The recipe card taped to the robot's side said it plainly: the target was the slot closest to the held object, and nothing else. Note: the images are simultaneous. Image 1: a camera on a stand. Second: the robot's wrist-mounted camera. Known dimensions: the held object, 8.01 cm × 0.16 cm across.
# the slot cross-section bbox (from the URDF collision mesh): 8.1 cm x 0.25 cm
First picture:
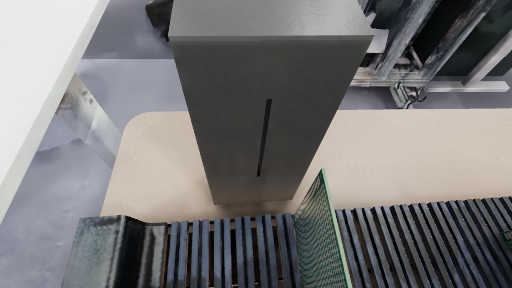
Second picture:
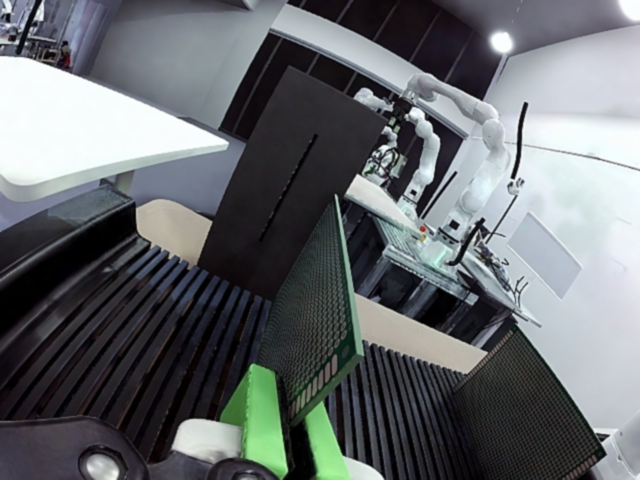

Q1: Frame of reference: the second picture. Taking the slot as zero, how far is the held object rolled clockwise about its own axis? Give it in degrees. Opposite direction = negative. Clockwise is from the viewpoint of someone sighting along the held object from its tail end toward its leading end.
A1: 0
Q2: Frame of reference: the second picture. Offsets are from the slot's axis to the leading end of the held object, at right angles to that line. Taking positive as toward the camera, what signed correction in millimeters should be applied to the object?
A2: +27 mm
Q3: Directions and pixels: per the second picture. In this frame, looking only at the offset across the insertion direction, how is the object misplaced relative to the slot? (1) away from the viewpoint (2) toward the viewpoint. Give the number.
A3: 1
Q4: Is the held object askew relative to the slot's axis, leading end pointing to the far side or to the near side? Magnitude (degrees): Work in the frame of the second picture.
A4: Far side, 1 degree
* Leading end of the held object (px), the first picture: (305, 197)
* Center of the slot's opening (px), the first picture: (262, 146)
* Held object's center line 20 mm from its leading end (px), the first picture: (311, 231)
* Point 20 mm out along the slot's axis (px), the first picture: (266, 178)
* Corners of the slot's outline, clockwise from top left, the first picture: (266, 99), (272, 99), (260, 176), (256, 176)
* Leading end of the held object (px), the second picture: (302, 252)
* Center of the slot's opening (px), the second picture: (286, 190)
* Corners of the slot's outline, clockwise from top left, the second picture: (314, 133), (318, 135), (261, 242), (258, 240)
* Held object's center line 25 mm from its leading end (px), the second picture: (298, 271)
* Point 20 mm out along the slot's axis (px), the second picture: (281, 197)
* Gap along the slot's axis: 24 mm
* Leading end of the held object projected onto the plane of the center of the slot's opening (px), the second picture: (304, 237)
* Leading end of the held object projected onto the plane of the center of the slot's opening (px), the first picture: (298, 163)
